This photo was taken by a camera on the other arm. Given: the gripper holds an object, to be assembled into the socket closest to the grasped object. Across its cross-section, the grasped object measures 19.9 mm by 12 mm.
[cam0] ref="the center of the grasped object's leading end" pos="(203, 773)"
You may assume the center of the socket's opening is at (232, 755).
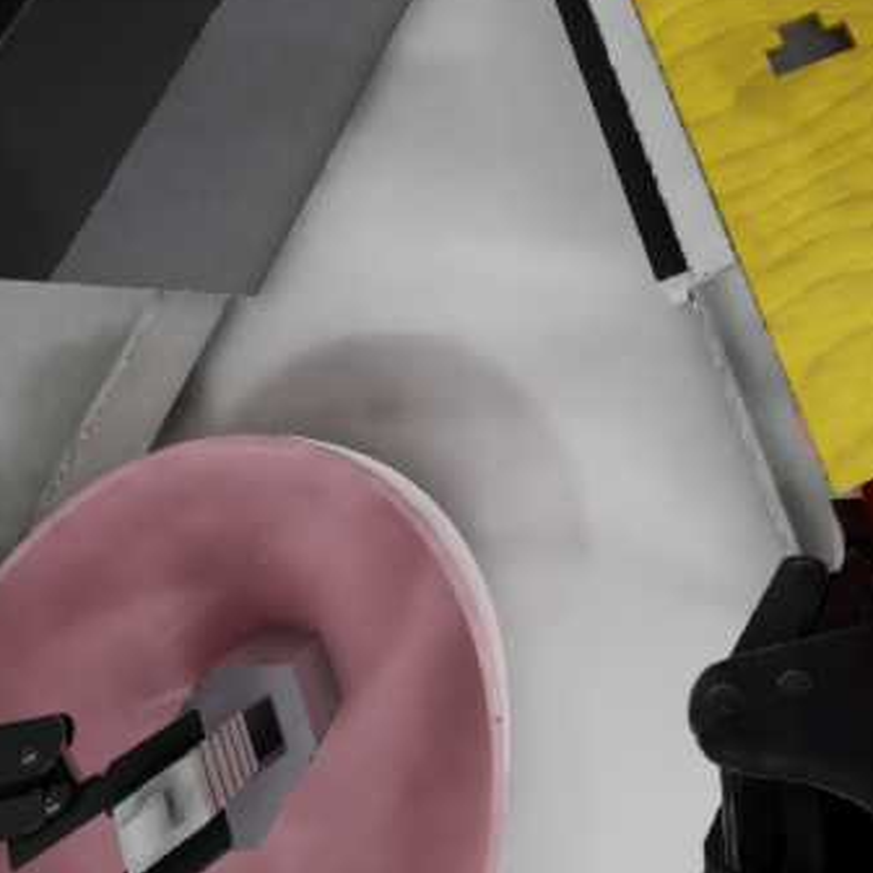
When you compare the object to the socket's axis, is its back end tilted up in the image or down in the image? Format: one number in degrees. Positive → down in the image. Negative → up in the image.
+1
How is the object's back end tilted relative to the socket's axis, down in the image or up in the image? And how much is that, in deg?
Down, 1°
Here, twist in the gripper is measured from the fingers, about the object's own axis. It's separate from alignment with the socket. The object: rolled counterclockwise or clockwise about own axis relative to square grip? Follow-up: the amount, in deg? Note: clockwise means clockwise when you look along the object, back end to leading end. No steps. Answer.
Counterclockwise, 1°
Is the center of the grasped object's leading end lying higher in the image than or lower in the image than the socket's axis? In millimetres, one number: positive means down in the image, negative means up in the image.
-0.3
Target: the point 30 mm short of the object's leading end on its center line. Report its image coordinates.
(157, 818)
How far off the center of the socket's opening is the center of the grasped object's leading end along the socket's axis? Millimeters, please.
Hard to tell when looking along the axis: probably 0 to 23 mm. A side view would settle it.
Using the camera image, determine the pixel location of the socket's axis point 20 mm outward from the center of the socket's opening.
(216, 775)
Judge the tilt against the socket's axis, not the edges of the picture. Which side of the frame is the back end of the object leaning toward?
Left
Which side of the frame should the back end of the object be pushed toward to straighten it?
Right
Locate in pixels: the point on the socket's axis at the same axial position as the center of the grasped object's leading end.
(217, 774)
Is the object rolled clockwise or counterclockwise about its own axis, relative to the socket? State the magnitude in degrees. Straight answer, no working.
Counterclockwise, 1°
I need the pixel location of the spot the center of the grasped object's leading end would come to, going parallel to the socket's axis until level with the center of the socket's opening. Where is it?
(220, 754)
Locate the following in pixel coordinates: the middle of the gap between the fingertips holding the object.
(221, 765)
